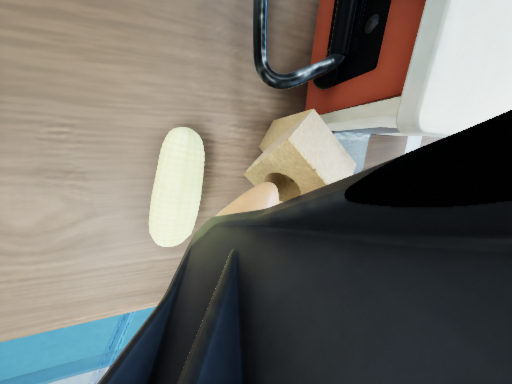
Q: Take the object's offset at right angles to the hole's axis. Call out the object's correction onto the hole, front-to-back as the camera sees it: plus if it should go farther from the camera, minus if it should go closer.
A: +12.3 mm

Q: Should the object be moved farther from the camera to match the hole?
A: Yes

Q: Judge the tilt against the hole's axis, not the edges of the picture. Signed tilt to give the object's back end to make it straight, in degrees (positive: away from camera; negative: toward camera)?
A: -9°

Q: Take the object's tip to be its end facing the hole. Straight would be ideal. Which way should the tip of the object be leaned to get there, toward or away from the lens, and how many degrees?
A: Away from the lens, 9°

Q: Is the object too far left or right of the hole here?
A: left

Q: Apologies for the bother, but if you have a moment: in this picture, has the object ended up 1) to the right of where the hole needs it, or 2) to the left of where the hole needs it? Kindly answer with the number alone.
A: 2
